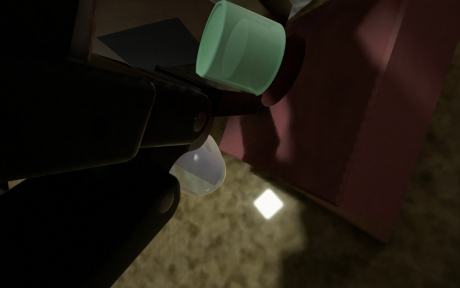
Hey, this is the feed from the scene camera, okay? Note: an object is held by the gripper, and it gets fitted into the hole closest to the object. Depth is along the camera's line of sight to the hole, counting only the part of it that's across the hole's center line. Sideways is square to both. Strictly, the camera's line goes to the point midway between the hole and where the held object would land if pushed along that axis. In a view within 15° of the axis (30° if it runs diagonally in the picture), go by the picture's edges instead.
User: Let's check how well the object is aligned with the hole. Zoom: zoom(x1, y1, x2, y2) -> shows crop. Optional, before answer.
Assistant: zoom(180, 0, 340, 160)
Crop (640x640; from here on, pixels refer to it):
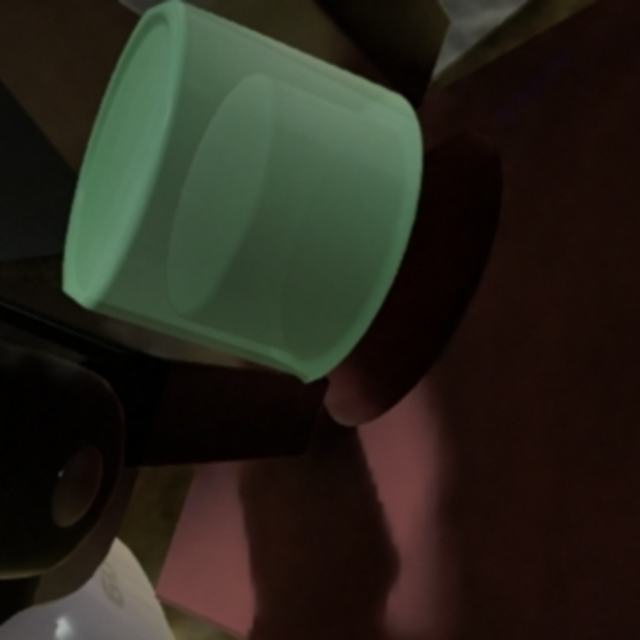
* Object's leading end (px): (340, 244)
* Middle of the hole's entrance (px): (401, 281)
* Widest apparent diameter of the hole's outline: 321 px
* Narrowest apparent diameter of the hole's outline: 126 px
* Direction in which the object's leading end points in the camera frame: [0.91, 0.20, 0.37]
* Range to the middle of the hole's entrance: 10.0 cm
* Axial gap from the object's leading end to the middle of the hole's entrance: 7 mm
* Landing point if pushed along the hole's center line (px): (406, 274)
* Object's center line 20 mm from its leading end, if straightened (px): (123, 141)
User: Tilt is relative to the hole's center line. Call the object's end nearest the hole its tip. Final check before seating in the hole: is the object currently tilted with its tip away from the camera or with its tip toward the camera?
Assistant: It is tilted with its tip 3° away from the camera.
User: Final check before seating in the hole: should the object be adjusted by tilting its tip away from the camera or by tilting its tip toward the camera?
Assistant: It should be adjusted by tilting its tip 3° toward the camera.
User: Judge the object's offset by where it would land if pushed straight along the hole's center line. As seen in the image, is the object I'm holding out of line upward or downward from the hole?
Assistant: upward
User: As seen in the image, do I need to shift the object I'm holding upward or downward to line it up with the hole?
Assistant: downward
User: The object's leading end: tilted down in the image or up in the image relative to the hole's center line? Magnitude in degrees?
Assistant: Up, 4 deg
